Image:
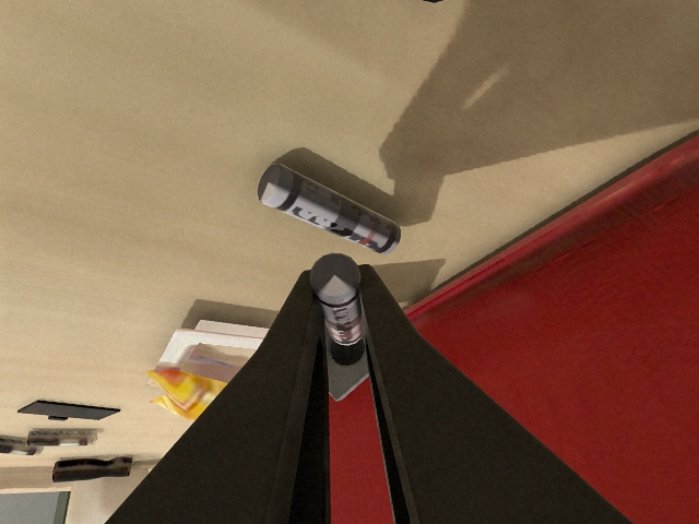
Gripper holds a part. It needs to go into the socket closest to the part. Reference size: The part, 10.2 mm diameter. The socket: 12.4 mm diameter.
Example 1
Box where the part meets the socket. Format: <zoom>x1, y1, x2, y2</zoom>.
<zoom>280, 270, 400, 390</zoom>
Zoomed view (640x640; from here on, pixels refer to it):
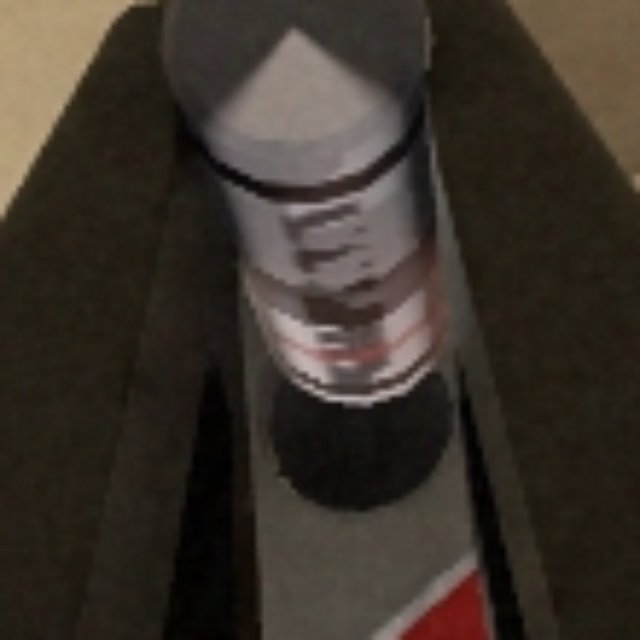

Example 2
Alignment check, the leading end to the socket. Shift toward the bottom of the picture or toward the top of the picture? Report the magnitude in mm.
down, 2.9 mm

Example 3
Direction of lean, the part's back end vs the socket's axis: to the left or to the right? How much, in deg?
0°

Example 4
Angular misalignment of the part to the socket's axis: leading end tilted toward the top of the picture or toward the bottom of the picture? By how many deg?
down, 7°

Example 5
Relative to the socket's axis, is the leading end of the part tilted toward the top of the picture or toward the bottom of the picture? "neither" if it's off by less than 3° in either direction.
down
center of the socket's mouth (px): (354, 409)
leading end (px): (358, 316)
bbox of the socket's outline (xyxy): [255, 310, 453, 511]
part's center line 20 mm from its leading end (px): (334, 210)
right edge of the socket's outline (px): (455, 409)
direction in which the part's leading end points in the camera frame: [0.05, 0.38, 0.92]
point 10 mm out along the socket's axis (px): (344, 393)
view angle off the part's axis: 15°
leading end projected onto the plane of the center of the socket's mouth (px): (377, 362)
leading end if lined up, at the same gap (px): (332, 370)
